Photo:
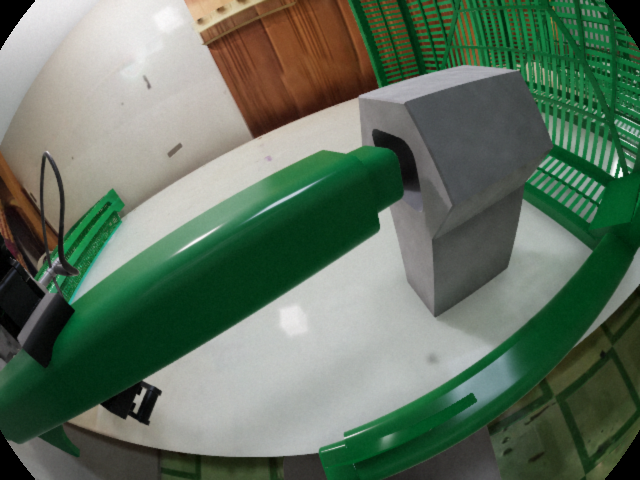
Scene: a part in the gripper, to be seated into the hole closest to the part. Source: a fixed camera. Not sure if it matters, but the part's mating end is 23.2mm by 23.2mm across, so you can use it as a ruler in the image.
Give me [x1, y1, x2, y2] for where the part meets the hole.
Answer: [150, 0, 510, 360]
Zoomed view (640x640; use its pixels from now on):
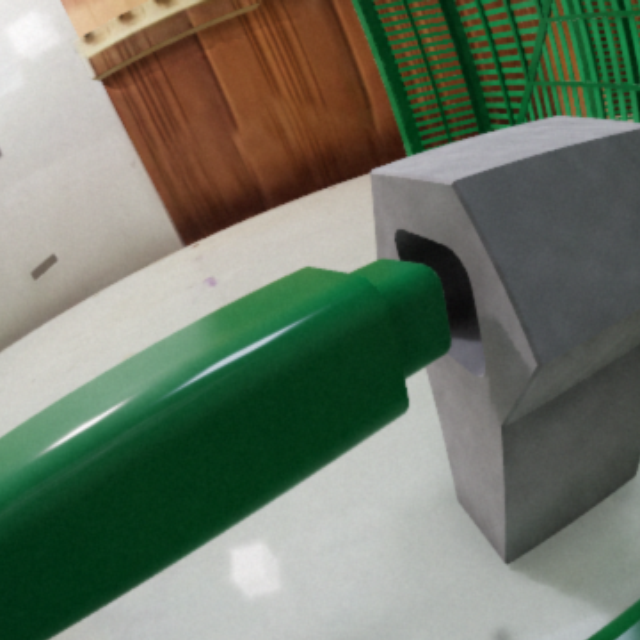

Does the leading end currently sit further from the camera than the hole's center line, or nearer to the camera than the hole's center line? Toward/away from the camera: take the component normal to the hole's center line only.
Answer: nearer

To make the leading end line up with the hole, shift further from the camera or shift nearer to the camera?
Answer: further

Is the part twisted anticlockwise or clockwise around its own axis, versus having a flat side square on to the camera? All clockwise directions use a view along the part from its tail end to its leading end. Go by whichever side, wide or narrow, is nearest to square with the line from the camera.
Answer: clockwise

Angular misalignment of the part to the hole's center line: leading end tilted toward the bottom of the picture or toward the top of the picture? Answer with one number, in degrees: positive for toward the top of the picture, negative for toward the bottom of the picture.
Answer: +3

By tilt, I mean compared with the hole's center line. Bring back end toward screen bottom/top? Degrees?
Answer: Toward screen top, 3°

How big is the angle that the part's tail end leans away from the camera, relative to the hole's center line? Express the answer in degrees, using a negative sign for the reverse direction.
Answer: -16

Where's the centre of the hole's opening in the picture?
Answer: (438, 300)

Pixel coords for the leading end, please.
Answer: (415, 303)

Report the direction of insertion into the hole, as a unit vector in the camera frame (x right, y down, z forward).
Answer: [0.89, -0.45, 0.00]

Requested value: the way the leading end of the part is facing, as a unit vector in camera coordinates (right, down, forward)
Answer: [0.82, -0.51, 0.27]

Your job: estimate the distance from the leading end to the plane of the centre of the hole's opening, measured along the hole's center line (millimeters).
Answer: 6.7 mm

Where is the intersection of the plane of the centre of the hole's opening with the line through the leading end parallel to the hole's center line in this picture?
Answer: (447, 288)
